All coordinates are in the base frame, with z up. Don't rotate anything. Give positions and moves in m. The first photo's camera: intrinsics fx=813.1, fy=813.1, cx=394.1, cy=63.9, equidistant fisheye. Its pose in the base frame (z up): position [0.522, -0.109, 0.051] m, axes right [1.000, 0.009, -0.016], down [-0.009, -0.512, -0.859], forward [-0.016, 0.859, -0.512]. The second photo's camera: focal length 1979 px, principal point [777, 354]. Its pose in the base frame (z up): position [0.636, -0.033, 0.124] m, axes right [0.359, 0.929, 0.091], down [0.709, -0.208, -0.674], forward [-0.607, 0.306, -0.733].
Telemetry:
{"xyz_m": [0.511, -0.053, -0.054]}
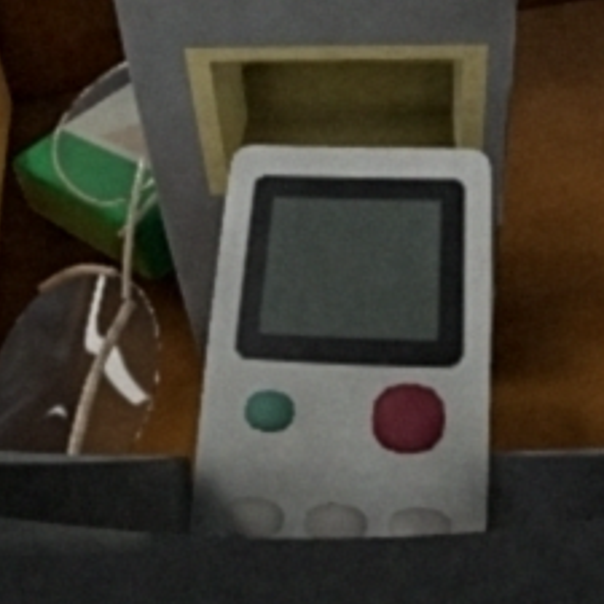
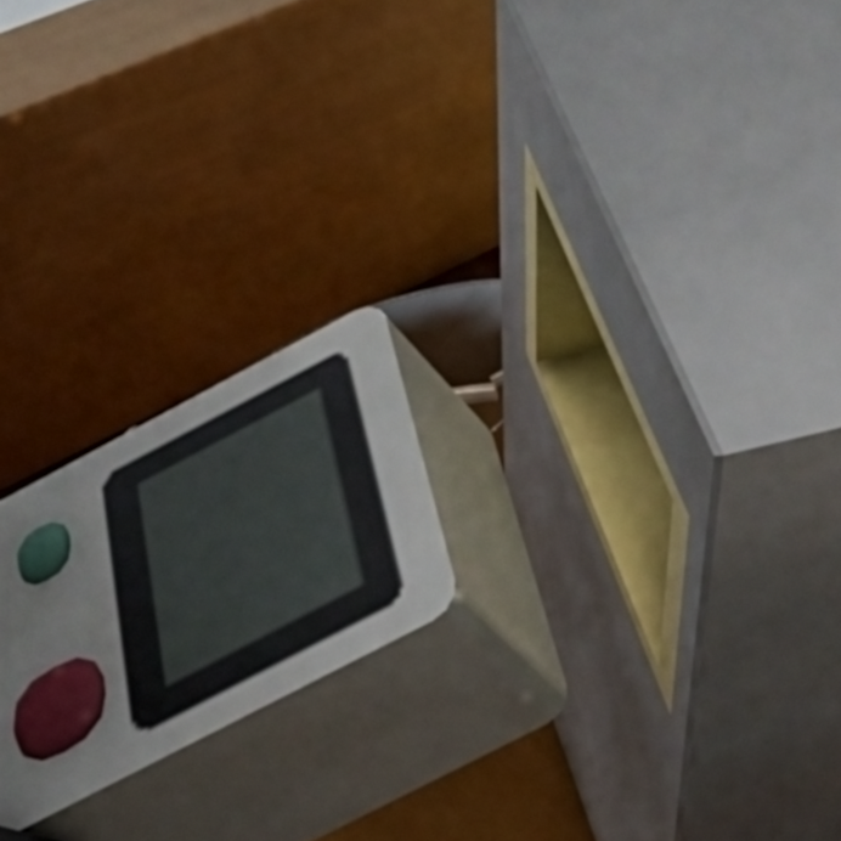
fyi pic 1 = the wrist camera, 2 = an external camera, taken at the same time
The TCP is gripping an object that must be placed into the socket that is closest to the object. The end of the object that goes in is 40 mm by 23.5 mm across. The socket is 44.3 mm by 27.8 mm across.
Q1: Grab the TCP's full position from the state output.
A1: [0.511, -0.053, -0.054]
